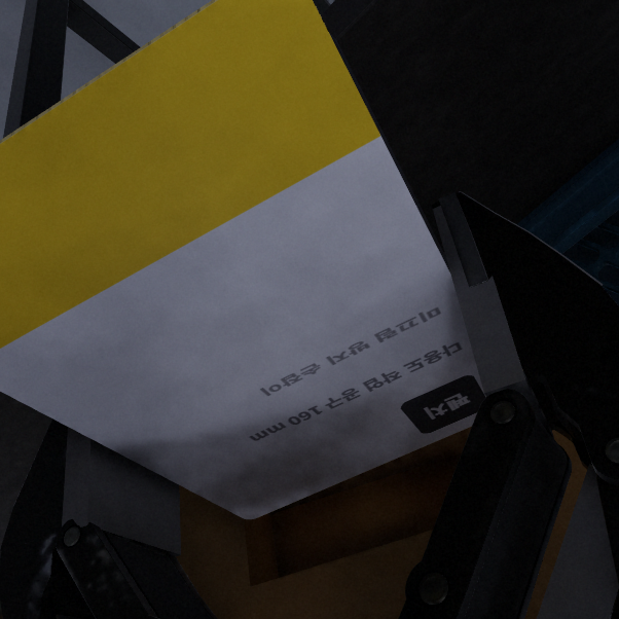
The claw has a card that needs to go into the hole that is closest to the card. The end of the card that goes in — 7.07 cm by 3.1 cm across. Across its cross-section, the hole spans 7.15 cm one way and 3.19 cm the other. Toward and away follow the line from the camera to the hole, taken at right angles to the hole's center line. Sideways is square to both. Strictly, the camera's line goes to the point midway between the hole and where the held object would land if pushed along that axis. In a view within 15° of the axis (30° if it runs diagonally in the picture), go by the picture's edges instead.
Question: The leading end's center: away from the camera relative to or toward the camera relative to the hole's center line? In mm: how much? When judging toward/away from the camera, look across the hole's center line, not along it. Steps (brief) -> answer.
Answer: Leading end at (360, 414), hole at (367, 491)
Gap along the axis ≈ 22.9 mm
Pushed straight in, it lands at (380, 457)
Its miss has a component of 24.6 px away from the camera
Scale that way ≈ 3.24 px/mm
Offset = 24.6 / 3.24 = 7.6 mm
=> away, 7.6 mm
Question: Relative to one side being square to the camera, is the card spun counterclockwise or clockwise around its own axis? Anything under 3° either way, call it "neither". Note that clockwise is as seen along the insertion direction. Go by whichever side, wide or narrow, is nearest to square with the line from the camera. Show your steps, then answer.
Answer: Across its leading end, its midline runs from (241, 467) to (492, 355)
Square to the camera, that would run from (260, 513) to (460, 315)
So it's rolled about 25° clockwise
=> clockwise
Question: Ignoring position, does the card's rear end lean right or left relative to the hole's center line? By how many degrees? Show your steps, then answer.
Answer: Leading end at (360, 414)
50 mm back along its center line: (254, 307)
If it were straight, that would be at (295, 278)
The difference has a component of 49.8 px left
At about 5.32 px/mm, that's 49.8 / 5.32 = 9.4 mm
Its rear end leans asin(9.4 / 50) = 11° that way, so its leading end points right
=> left, 11°
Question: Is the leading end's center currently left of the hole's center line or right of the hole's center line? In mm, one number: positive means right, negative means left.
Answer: 7.6
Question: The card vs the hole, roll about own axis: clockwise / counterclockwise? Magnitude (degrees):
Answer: 0°
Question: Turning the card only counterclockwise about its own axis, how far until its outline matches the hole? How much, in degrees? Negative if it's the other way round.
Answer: 0
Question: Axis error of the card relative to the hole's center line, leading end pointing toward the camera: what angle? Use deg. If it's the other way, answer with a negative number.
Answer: -1
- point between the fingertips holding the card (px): (279, 288)
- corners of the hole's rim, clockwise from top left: (236, 481), (476, 402), (517, 503), (250, 586)
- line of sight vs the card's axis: 35°
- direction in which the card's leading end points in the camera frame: [0.43, 0.43, 0.80]
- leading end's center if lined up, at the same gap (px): (344, 451)
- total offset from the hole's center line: 10.7 mm
